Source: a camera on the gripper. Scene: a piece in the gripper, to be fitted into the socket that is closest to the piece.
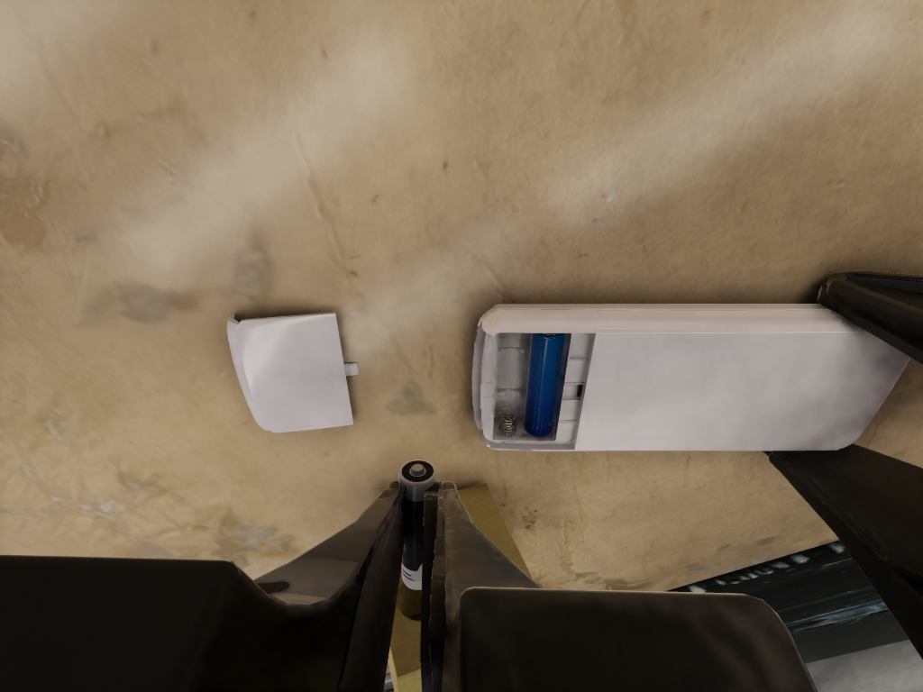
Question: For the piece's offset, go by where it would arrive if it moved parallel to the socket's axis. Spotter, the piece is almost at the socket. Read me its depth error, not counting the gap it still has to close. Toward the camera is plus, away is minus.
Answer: +2.9 mm
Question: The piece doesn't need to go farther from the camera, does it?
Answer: Yes, it does.
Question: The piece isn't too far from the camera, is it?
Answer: No, it isn't.
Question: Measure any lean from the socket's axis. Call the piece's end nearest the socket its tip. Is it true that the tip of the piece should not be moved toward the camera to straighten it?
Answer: Yes
